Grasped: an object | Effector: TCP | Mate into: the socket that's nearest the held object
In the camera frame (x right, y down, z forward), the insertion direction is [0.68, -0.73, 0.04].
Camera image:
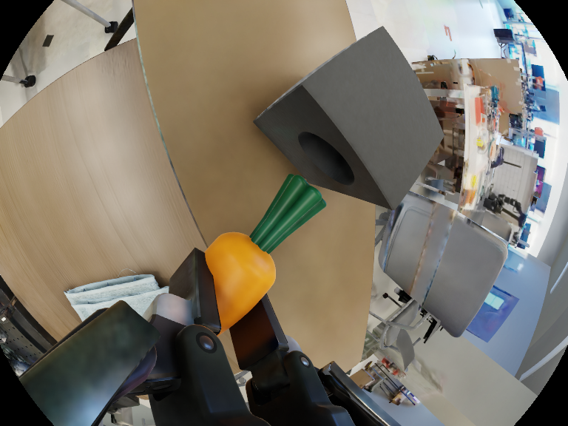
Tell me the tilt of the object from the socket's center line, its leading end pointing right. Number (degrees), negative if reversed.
-1.8

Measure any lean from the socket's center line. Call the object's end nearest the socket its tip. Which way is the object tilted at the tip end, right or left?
Left

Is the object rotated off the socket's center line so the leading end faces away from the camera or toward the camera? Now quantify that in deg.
Away, 0.5°

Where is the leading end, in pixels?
[309, 187]

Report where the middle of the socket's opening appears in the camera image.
[325, 159]

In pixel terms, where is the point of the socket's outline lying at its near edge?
[334, 148]

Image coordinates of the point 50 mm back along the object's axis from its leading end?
[230, 277]

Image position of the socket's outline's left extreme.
[298, 135]

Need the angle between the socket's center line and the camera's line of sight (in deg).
70.1°

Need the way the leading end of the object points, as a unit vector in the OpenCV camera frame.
[0.66, -0.75, 0.04]

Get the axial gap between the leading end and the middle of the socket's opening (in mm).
12 mm

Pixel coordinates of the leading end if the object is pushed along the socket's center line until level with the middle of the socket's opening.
[328, 166]

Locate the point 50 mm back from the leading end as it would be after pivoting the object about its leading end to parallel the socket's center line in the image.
[228, 274]
